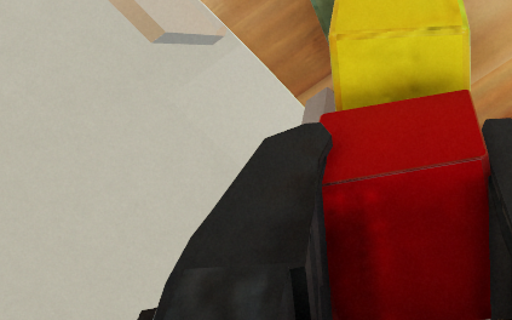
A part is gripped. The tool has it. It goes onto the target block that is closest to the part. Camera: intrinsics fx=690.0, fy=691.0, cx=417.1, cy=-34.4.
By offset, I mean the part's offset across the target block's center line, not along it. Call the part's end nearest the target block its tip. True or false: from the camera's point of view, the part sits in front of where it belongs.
False

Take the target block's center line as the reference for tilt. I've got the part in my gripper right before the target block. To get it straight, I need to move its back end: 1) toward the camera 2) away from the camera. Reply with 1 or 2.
2

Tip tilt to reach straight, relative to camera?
11° toward the camera.

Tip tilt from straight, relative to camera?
11° away from the camera.

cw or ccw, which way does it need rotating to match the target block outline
cw

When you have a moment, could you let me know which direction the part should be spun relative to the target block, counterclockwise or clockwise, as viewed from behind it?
Clockwise

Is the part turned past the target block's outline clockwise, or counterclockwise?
counterclockwise
